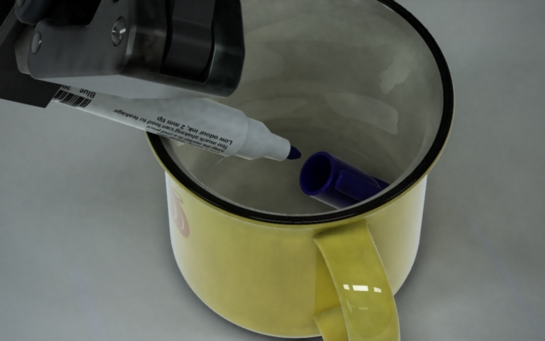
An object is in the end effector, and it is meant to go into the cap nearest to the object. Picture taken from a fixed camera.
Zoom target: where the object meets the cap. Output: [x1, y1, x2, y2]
[210, 90, 360, 240]
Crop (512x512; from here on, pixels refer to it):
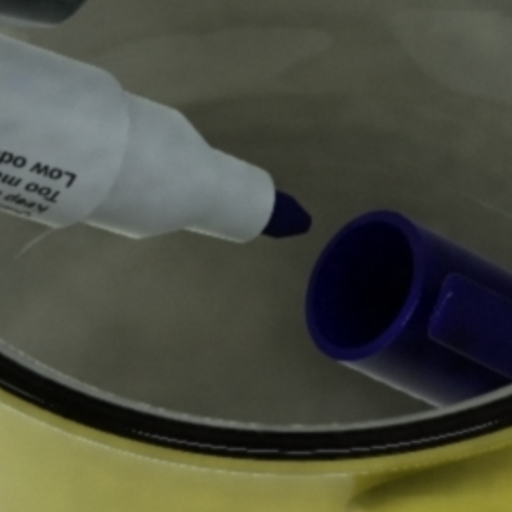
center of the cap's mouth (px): [362, 284]
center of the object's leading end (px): [308, 225]
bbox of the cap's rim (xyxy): [313, 220, 413, 349]
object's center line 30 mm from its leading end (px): [62, 143]
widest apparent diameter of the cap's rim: 135 px
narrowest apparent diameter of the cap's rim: 91 px
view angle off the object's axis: 51 deg
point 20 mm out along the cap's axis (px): [223, 216]
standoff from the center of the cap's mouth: 15.6 mm
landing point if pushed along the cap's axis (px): [416, 278]
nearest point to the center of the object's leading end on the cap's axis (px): [255, 232]
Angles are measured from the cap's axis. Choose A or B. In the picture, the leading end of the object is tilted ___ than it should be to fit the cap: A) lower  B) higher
B
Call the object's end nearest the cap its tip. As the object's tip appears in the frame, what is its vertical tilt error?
Tip tilted up
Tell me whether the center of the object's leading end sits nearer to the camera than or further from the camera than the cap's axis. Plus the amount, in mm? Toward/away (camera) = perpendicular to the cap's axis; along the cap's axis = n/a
nearer, 6.4 mm
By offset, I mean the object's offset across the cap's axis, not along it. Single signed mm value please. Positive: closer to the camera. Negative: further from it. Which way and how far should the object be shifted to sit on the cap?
-6.4
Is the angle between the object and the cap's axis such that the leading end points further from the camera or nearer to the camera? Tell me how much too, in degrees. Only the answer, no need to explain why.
nearer, 3 deg
